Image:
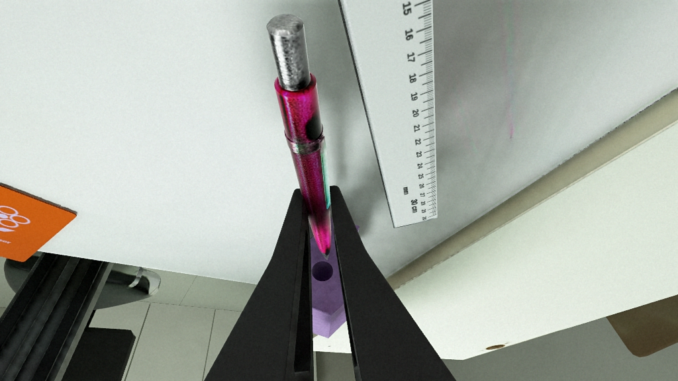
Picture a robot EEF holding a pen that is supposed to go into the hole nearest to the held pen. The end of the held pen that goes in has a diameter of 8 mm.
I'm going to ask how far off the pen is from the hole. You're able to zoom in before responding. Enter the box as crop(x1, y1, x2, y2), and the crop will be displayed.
crop(290, 190, 390, 290)
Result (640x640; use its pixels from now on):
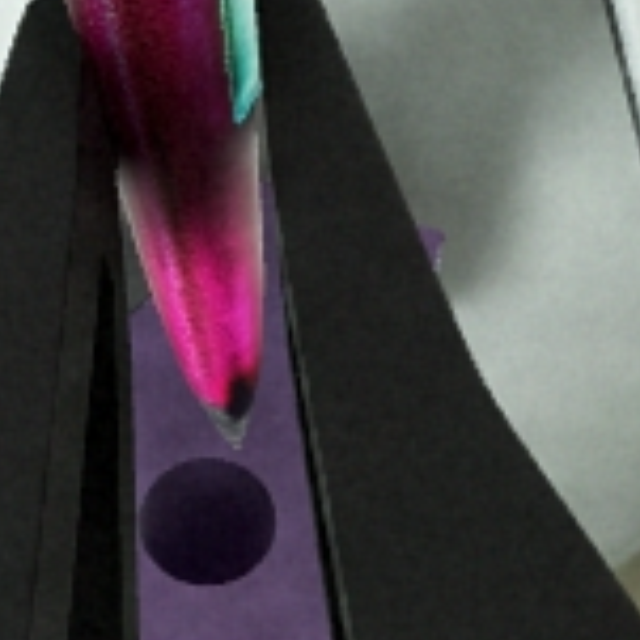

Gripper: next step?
Tilt the pen's back end 4° to the right and 12° away from the viewer, pivoting on its leading end. Move the pen 2 mm to the left and 5 mm toward the viewer. Then guide it straight in.
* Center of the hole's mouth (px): (207, 520)
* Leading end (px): (236, 443)
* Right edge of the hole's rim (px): (276, 523)
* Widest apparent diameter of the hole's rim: 137 px
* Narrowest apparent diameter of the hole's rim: 127 px
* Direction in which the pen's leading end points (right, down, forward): [0.02, 0.50, 0.86]
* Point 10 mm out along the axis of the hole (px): (209, 472)
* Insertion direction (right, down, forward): [-0.06, 0.66, 0.74]
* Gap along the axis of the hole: 7 mm
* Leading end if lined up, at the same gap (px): (209, 486)
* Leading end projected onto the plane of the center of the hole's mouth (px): (234, 477)
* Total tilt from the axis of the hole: 12°
